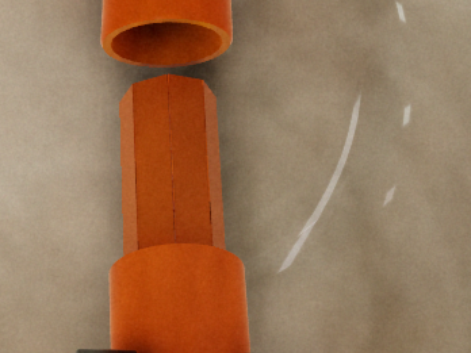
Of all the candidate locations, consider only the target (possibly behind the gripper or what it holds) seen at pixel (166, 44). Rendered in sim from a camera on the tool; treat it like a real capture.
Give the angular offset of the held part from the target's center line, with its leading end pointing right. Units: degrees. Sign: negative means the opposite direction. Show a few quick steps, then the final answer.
Leading end at (167, 100)
30 mm back along its center line: (176, 292)
If it were straight, that would be at (166, 307)
The difference has a component of 9.8 px right
At about 7.53 px/mm, that's 9.8 / 7.53 = 1.3 mm
Its back end leans asin(1.3 / 30) = 2° that way, so its leading end points left
Answer: -2
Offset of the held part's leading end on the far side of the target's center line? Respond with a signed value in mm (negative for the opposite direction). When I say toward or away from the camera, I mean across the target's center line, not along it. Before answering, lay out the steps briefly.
Leading end at (167, 100), target at (166, 44)
Gap along the axis ≈ 4.4 mm
Pushed straight in, it lands at (167, 71)
Its miss has a component of 27.0 px away from the camera
Scale that way ≈ 2.71 px/mm
Offset = 27.0 / 2.71 = 10.0 mm
Answer: 10.0
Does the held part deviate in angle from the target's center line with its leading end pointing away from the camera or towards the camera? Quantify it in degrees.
12° away
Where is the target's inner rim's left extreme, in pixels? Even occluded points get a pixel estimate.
(110, 45)
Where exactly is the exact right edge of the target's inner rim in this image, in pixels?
(223, 42)
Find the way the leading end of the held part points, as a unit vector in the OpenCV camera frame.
[0.04, -0.91, 0.41]
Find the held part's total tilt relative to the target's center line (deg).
12
